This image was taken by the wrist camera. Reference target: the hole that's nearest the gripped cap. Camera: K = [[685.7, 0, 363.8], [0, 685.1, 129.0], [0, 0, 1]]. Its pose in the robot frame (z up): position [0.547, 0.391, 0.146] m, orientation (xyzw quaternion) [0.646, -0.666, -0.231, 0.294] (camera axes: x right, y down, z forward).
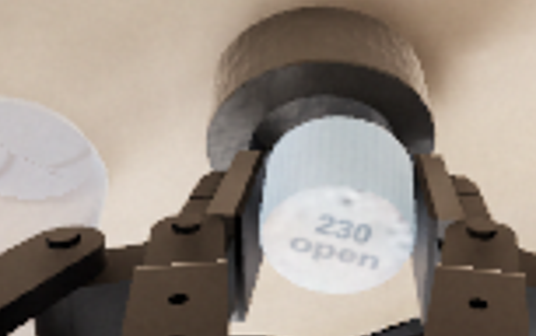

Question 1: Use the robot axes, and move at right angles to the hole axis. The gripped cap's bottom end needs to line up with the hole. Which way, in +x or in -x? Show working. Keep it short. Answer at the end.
Move right ≈ -3.7 mm, along [0.03, -1.00, 0.00]
Move away from the camera ≈ 3.9 mm, along [-1.00, -0.03, 0.00]
x: -3.7 × 0.03 + 3.9 × -1.0 = -4.0 mm
So: -x
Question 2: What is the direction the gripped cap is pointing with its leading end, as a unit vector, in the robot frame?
[-0.13, -0.09, -0.99]
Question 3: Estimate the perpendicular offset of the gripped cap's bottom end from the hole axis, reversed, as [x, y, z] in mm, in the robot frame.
[-4.1, 3.6, 0.0]
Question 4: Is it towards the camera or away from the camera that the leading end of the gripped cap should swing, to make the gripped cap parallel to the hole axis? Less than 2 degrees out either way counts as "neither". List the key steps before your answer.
If it were straight, the gripped cap would be seen about 47° from end-on
It's seen about 40° from end-on
Its rear end leans 47 - 40 = 7° towards the camera, so its leading end points away from the camera
So: Towards
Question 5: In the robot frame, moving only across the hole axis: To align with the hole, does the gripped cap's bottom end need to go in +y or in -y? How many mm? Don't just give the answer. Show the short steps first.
Move right ≈ -3.7 mm, along [0.03, -1.00, 0.00]
Move away from the camera ≈ 3.9 mm, along [-1.00, -0.03, 0.00]
y: -3.7 × -1.0 + 3.9 × -0.03 = 3.6 mm
So: +y, 3.6 mm
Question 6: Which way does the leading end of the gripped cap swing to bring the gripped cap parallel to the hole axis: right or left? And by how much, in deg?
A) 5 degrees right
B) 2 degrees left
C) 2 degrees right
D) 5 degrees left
D
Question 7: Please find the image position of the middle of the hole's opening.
(322, 151)
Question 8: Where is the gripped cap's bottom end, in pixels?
(340, 174)
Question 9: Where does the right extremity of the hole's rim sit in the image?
(395, 145)
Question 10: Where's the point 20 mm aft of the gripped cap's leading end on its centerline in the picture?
(337, 235)
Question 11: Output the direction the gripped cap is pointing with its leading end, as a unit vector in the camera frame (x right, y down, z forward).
[0.00, -0.59, 0.81]
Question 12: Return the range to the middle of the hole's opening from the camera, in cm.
17.1 cm
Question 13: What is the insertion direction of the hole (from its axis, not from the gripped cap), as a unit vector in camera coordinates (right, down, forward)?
[-0.09, -0.69, 0.72]
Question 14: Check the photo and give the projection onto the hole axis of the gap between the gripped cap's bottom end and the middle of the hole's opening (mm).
11.9 mm
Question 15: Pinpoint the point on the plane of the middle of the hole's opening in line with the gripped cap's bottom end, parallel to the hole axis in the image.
(336, 138)
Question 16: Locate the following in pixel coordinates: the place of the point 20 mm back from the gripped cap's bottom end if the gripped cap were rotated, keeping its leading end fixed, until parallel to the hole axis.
(346, 243)
